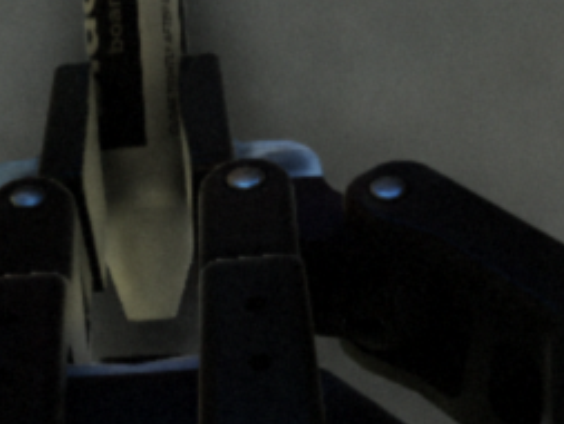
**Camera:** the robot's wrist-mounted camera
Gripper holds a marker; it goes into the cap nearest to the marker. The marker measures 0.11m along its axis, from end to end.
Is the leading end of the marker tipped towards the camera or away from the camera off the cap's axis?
Away
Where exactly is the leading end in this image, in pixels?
(151, 317)
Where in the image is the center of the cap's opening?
(142, 358)
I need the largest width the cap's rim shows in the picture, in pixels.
85 px
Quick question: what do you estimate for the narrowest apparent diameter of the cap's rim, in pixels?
2 px
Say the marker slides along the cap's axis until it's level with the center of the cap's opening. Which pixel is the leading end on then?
(153, 357)
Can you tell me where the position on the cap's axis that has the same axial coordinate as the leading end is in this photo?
(140, 319)
